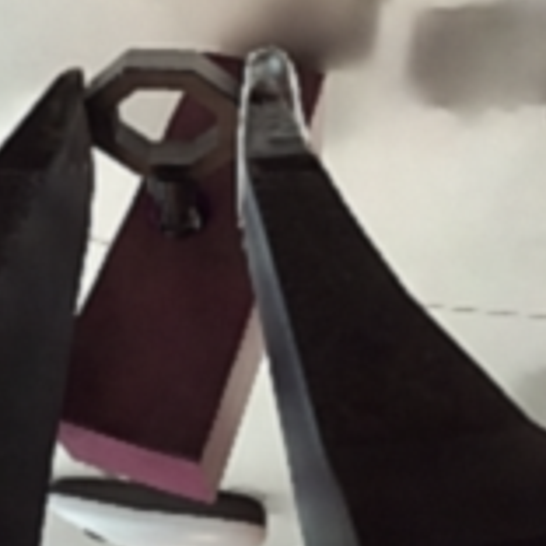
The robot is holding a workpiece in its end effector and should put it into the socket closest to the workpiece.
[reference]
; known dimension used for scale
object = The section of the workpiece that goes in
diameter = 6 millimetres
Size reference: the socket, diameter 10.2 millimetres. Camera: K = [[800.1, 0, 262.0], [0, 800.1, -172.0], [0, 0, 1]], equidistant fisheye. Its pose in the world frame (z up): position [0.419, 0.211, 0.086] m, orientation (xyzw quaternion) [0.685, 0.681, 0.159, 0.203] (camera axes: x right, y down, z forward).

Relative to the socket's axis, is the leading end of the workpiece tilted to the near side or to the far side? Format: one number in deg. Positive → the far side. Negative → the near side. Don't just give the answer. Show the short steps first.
If it were straight, the workpiece would be seen about 32° from end-on
It's seen about 38° from end-on
Its back end leans 38 - 32 = 6° to the far side, so its leading end points to the near side
Answer: -6
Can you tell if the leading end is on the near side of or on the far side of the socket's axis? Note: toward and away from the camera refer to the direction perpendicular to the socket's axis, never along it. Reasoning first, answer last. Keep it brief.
Leading end at [180, 233], socket at [180, 209]
Gap along the axis ≈ 4.1 mm
Pushed straight in, it lands at [182, 246]
Its miss has a component of 36.9 px to the near side
Scale that way ≈ 5.03 px/mm
Offset = 36.9 / 5.03 = 7.3 mm
Answer: Near side
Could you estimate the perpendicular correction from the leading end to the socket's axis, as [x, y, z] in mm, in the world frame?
[0.0, -1.3, -7.3]
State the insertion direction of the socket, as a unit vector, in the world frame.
[1.00, 0.00, 0.00]
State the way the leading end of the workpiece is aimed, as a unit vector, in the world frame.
[0.99, -0.01, 0.11]
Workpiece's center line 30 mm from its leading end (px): [164, 95]
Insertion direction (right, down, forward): [0.02, 0.87, 0.49]
